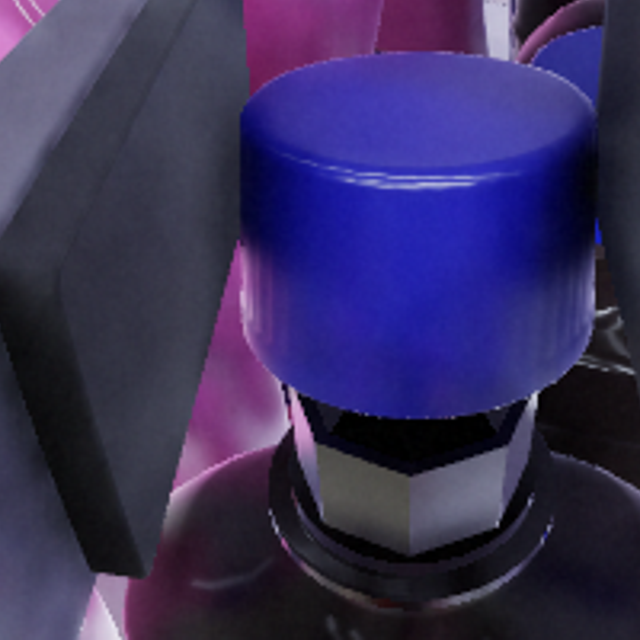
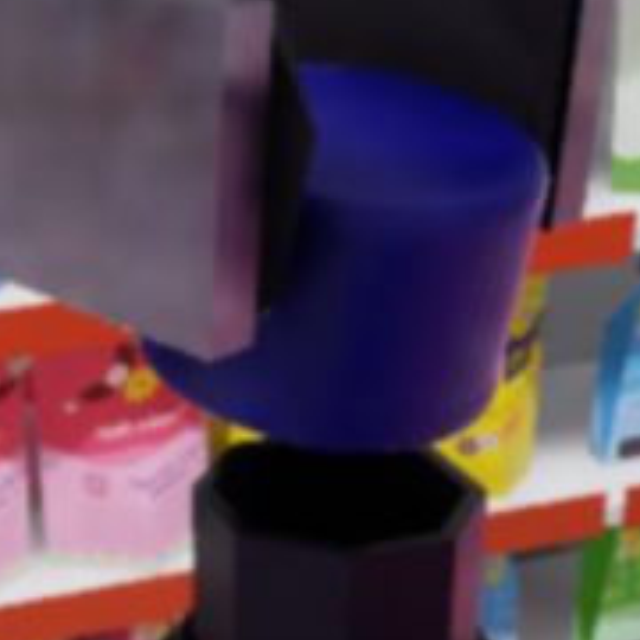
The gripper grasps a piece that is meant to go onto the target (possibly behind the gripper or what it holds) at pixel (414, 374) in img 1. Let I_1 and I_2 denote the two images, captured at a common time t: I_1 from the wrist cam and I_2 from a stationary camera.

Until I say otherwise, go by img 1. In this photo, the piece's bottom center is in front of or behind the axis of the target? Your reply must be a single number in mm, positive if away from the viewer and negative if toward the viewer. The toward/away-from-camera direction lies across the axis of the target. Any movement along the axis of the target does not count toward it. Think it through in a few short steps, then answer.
Img 1: bottom at (417, 313), target at (414, 374)
Img 2: bottom at (311, 348), target at (338, 488)
Let g be the gap along the axis, d the offset away from img 1's camera, and s the offset to the right in img 1
s ≈ 0.3 mm
In img 1 it looks 5.1 mm out along the axis: 0.64 g + 0.77 d = 5.1
In img 2 it looks 11.1 mm out along the axis: 0.89 g - 0.29 d - 0.35 s = 11.1
Solving: g = 11.6 mm, d = -3.0 mm
=> -3.0
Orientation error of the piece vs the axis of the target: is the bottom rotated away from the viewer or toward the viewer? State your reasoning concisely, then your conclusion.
If it were straight, the piece would be seen about 44° from end-on
It's seen about 57° from end-on
Its upper end leans 57 - 44 = 13° away from the viewer, so its bottom points toward the viewer
=> toward
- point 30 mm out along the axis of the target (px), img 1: (416, 111)
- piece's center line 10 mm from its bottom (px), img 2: (337, 238)
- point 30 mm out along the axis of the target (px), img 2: (350, 129)
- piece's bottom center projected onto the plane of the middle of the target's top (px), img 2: (307, 477)
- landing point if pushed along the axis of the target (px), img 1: (416, 398)
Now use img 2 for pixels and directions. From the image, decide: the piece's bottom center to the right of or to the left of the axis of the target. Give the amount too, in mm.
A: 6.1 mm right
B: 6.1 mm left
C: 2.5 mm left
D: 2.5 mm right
C
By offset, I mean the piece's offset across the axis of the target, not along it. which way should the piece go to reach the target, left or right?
right
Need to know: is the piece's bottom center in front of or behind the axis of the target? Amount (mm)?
behind, 1.7 mm
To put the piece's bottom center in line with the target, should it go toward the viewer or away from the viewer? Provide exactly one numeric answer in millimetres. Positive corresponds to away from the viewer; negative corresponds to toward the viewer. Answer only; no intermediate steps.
-1.7
